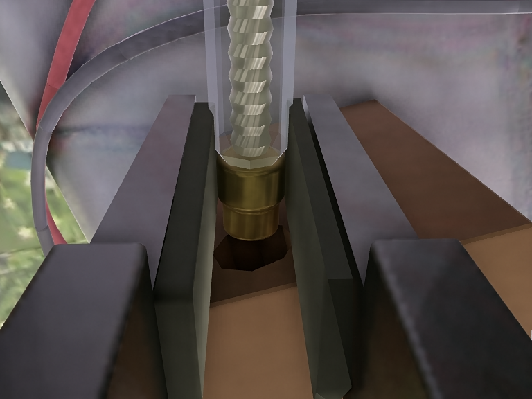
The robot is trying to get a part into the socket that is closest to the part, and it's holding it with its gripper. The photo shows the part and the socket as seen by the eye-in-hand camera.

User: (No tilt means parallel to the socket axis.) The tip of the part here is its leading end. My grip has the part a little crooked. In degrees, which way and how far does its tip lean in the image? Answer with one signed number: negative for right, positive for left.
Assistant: 12°
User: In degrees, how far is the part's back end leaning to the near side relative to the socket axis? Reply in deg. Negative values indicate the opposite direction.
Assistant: 5
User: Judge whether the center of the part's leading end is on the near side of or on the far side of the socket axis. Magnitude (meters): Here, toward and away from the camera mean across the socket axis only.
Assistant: far side, 0.0034 m
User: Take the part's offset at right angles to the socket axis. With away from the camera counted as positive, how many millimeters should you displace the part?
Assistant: -3.4 mm
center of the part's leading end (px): [251, 228]
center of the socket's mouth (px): [253, 245]
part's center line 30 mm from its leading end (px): [250, 44]
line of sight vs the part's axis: 56°
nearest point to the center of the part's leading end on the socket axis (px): [251, 239]
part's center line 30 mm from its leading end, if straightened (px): [203, 47]
